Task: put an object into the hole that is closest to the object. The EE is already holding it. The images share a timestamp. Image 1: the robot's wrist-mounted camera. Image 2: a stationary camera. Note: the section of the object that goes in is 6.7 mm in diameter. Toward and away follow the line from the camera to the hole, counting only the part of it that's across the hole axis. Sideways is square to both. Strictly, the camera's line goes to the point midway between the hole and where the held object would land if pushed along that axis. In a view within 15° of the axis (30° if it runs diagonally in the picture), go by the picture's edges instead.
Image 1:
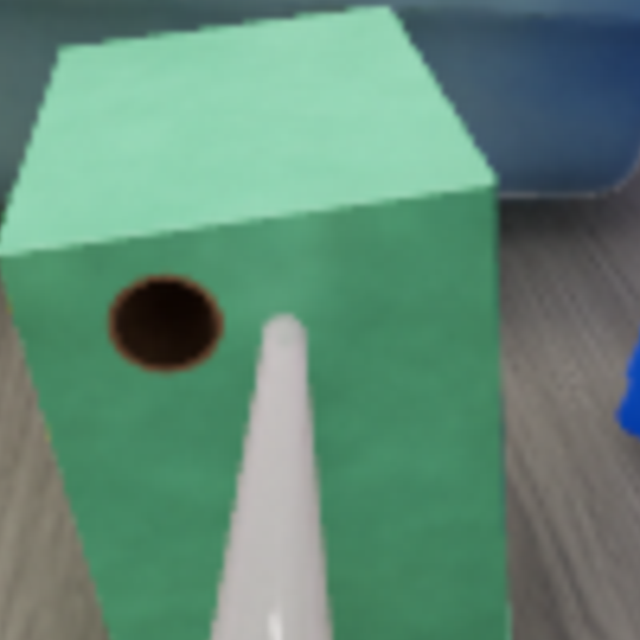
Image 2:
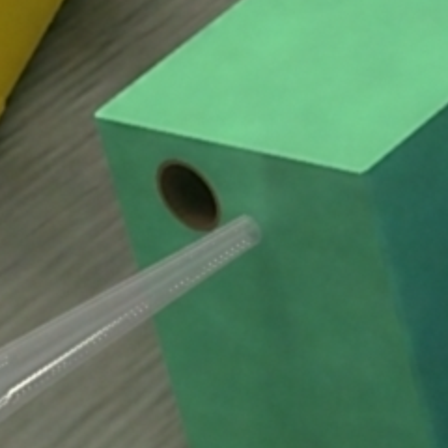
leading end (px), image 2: [250, 229]
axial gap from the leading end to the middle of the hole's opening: 0.9 mm
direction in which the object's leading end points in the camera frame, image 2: [0.71, -0.44, 0.54]
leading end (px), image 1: [284, 333]
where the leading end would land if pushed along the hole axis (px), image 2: [255, 224]
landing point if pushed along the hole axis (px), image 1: [283, 328]
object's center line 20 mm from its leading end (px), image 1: [277, 485]
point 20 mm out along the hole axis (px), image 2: [60, 298]
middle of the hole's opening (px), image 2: [188, 195]
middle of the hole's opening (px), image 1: [166, 325]
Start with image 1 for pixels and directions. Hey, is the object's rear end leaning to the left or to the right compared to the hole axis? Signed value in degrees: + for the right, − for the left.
-5
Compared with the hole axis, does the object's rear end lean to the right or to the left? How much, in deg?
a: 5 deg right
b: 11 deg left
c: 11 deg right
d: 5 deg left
d
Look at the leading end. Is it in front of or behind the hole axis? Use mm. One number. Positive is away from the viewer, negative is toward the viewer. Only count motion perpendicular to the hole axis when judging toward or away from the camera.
0.8
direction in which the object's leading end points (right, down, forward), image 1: [-0.04, -0.46, 0.89]
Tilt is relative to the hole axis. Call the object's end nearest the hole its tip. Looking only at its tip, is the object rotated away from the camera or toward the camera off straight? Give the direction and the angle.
Away from the camera, 4°
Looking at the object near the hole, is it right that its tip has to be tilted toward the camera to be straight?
Yes
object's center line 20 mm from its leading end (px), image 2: [107, 317]
